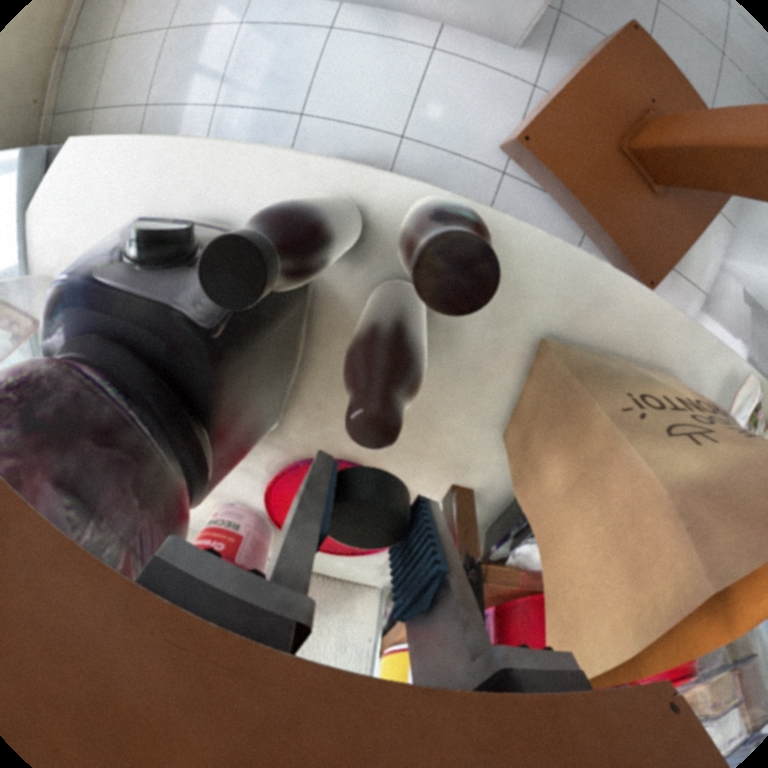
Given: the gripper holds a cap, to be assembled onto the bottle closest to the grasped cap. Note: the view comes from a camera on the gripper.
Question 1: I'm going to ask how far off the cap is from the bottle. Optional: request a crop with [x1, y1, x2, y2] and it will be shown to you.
[270, 340, 480, 550]
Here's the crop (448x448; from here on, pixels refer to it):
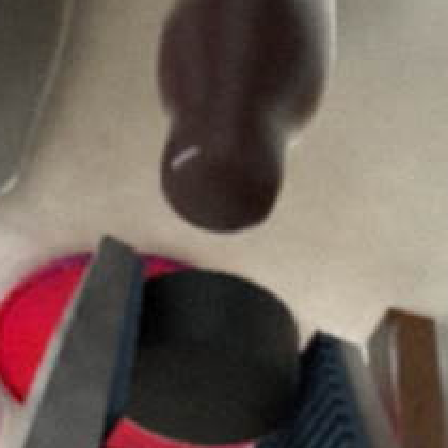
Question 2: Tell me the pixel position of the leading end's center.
(208, 330)
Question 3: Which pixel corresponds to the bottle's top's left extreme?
(166, 188)
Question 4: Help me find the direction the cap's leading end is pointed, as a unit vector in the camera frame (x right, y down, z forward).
[0.10, -0.54, 0.84]
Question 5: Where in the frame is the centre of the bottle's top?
(217, 198)
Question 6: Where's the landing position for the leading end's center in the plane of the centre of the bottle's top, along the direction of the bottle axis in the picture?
(231, 198)
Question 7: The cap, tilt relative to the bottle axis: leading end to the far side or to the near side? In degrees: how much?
Near side, 2 degrees
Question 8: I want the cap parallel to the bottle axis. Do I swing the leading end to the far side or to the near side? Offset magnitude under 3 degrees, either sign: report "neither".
neither
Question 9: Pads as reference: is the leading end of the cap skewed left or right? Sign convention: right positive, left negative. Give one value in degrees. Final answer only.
-2
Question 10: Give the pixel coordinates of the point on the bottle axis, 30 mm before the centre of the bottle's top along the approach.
(196, 302)
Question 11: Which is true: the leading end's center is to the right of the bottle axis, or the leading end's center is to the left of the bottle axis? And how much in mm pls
Right, 3.0 mm
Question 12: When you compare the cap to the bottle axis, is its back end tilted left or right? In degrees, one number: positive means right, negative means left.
0
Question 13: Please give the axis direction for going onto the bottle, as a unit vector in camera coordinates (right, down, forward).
[0.10, -0.51, 0.85]
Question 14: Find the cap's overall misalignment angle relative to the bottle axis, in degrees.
2 degrees
